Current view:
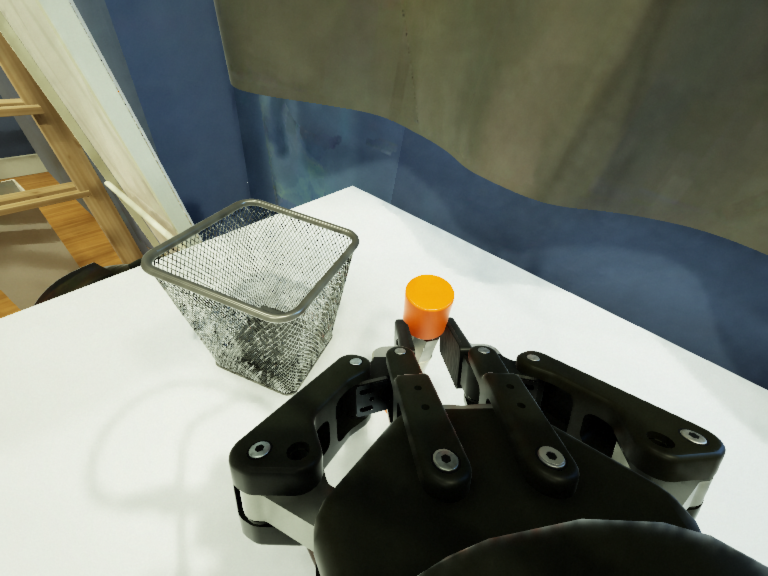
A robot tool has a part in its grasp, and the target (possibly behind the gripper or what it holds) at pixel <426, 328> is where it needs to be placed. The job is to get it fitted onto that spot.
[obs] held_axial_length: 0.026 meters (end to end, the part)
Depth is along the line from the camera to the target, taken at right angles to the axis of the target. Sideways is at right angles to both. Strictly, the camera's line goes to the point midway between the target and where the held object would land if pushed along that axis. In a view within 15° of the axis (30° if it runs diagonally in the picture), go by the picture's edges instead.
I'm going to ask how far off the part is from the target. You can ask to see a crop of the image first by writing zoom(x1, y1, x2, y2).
zoom(360, 270, 460, 370)
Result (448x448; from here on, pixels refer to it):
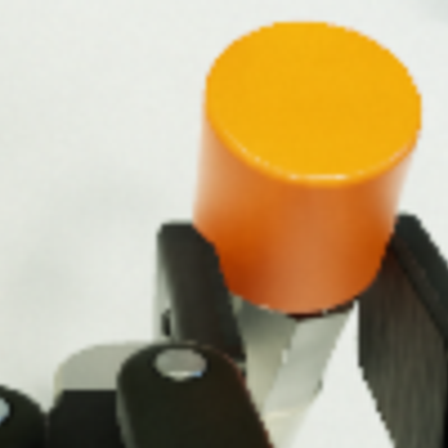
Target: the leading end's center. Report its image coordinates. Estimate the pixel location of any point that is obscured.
(288, 232)
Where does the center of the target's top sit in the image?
(297, 260)
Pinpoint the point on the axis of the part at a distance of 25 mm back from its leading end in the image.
(311, 103)
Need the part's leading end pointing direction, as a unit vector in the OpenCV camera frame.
[0.00, 0.66, 0.75]
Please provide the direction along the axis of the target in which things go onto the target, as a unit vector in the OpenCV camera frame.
[-0.15, 0.72, 0.67]
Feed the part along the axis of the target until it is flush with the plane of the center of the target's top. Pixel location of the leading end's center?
(278, 257)
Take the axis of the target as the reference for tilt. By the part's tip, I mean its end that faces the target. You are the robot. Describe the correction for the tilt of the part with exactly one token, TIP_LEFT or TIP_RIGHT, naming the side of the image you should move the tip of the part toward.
TIP_LEFT
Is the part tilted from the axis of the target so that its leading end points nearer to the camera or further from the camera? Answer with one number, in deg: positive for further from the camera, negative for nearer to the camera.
8
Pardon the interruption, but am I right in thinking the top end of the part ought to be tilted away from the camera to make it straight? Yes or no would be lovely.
Yes
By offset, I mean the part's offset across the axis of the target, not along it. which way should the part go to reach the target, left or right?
right
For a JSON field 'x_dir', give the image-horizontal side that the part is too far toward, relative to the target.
left
